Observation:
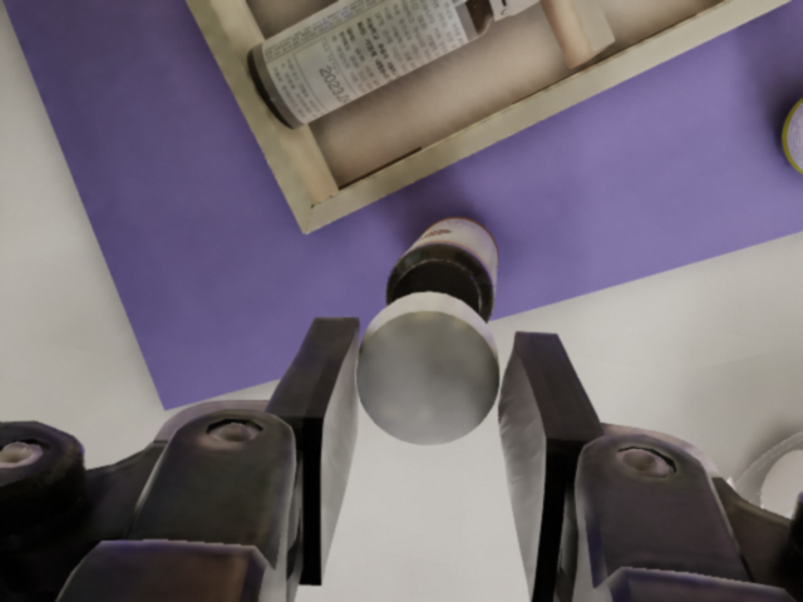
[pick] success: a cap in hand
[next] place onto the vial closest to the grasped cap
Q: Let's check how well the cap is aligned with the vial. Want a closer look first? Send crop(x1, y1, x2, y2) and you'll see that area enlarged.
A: crop(340, 210, 600, 470)
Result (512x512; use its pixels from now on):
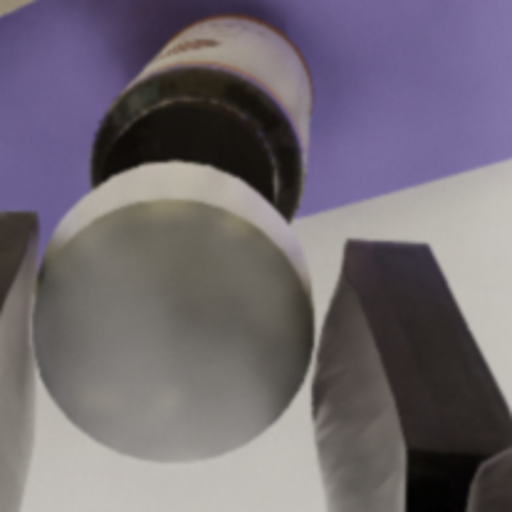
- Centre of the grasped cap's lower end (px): (174, 280)
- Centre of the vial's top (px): (186, 192)
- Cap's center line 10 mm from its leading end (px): (172, 319)
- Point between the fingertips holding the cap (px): (170, 336)
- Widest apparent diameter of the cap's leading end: 247 px
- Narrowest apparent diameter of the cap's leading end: 233 px
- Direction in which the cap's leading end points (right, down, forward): [0.06, -0.23, 0.97]
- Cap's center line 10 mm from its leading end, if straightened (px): (160, 317)
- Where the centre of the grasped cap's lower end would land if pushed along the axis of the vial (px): (203, 201)
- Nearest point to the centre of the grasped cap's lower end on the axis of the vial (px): (153, 268)

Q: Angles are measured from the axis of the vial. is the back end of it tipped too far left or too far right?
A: right

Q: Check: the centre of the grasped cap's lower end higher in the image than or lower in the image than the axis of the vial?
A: Lower

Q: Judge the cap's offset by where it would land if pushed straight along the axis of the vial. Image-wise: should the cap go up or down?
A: Up

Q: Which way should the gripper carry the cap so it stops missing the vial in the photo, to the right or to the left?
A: It should carry it to the left.

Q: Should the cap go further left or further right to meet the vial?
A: left
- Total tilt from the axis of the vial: 5.0°
